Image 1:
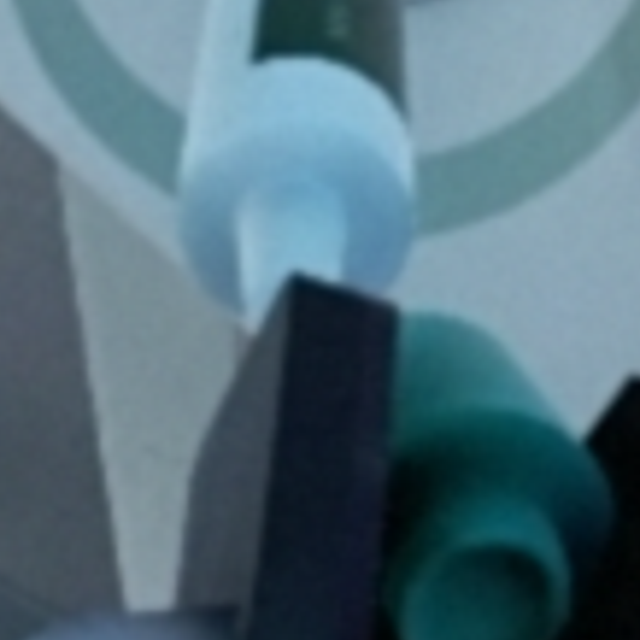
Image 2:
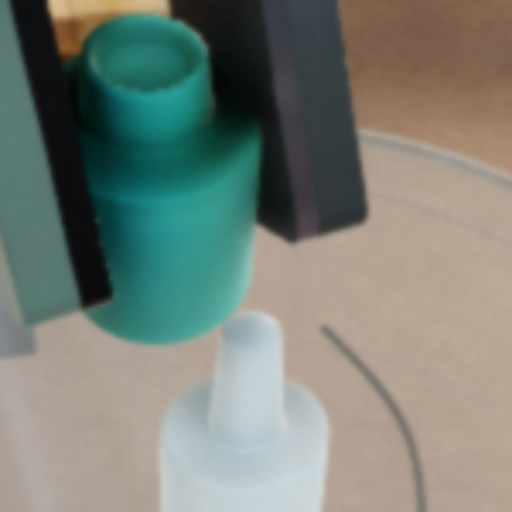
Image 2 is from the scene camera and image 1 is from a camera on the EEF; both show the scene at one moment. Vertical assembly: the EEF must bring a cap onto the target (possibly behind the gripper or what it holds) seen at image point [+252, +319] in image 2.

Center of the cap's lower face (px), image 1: [401, 434]
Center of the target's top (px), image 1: [286, 319]
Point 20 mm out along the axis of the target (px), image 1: [273, 465]
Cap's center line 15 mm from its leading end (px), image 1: [444, 523]
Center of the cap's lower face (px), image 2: [160, 270]
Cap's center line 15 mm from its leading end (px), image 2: [152, 162]
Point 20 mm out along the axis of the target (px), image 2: [261, 156]
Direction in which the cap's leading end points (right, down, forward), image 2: [-0.19, 0.65, 0.73]
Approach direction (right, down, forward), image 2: [-0.18, 0.80, 0.57]
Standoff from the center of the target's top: 7.9 mm
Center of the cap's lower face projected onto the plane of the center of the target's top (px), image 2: [159, 333]
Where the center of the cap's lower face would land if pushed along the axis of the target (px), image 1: [401, 378]

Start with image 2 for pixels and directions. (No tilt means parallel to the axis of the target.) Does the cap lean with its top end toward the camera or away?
toward

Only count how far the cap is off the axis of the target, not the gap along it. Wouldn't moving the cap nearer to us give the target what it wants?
No

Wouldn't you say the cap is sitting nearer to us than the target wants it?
Yes

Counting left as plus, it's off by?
8.9 mm

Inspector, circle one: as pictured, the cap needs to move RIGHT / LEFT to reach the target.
Right
